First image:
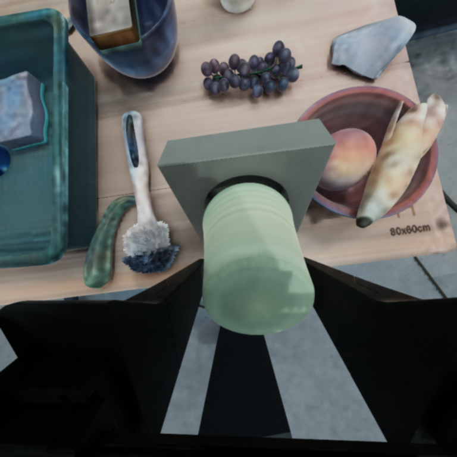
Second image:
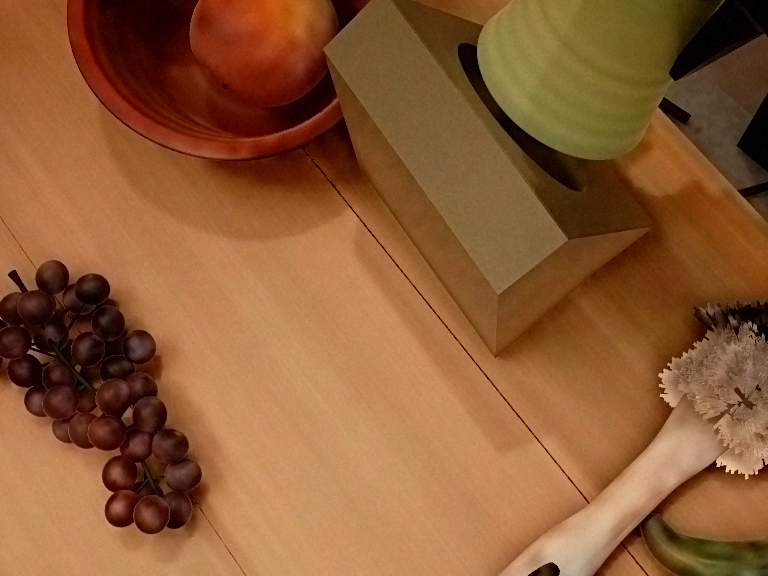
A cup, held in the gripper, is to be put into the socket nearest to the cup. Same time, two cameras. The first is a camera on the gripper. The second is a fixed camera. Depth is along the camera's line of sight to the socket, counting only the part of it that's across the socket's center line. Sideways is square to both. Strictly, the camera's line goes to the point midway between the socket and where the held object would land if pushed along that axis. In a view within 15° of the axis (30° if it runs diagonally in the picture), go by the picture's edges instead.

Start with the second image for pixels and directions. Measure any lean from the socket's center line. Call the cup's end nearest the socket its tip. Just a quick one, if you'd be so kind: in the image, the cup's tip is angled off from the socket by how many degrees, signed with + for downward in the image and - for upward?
+9.0°

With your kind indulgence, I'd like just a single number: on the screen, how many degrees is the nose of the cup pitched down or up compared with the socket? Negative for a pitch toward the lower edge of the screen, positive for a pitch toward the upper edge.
-9.0°

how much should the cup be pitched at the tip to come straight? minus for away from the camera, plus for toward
+27.1°

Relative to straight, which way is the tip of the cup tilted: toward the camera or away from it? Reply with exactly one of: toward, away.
away
